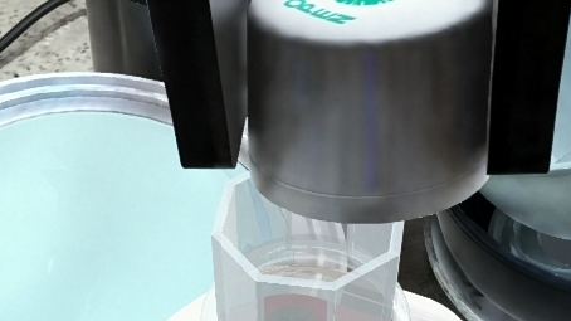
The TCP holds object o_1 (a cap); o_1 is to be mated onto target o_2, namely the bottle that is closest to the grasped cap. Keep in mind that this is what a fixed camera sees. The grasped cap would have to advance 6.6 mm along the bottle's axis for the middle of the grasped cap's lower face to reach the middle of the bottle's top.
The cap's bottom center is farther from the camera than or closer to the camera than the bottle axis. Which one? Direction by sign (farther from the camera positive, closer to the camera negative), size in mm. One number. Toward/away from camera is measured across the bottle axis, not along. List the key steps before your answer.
Bottom at (368, 164), bottle at (309, 216)
Gap along the axis ≈ 6.6 mm
Pushed straight on, it lands at (365, 199)
Its miss has a component of 19.4 px farther from the camera
Scale that way ≈ 5.02 px/mm
Offset = 19.4 / 5.02 = 3.9 mm
Final answer: +3.9
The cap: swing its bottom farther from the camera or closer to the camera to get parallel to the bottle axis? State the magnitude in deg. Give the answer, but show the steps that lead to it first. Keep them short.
If it were straight, the cap would be seen about 48° from end-on
It's seen about 62° from end-on
Its top leans 62 - 48 = 14° farther from the camera, so its bottom points closer to the camera
Final answer: farther, 14°
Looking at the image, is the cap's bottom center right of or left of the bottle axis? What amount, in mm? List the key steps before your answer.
Bottom at (368, 164), bottle at (309, 216)
Gap along the axis ≈ 6.6 mm
Pushed straight on, it lands at (365, 199)
Its miss has a component of 55.4 px right
Scale that way ≈ 7.16 px/mm
Offset = 55.4 / 7.16 = 7.7 mm
Final answer: right, 7.7 mm
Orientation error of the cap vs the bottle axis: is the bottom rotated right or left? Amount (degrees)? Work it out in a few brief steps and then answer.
Bottom at (368, 164)
20 mm back along its center line: (370, 20)
If it were straight, that would be at (379, 40)
The difference has a component of 9.5 px left
At about 8.19 px/mm, that's 9.5 / 8.19 = 1.2 mm
Its top leans asin(1.2 / 20) = 3° that way, so its bottom points right
Final answer: right, 3°
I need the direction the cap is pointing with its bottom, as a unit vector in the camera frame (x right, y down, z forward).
[0.10, 0.79, 0.61]
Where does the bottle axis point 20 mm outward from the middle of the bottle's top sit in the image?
(312, 103)
